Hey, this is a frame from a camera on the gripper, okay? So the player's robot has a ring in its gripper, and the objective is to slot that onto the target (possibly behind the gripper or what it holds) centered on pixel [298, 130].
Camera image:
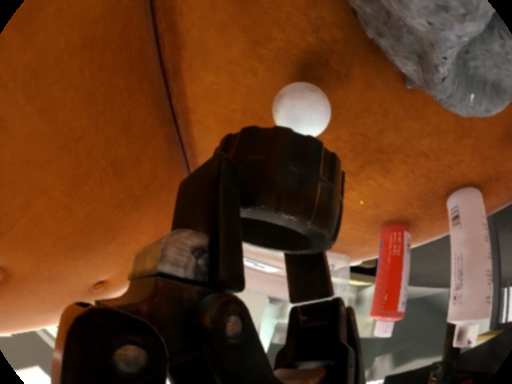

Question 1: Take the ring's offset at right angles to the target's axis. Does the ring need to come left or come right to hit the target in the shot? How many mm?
Right, 5.9 mm
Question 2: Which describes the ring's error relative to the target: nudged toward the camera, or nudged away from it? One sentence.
It's nudged toward the camera.
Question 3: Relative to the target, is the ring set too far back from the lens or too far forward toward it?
Too far forward toward the lens, 4.6 mm.
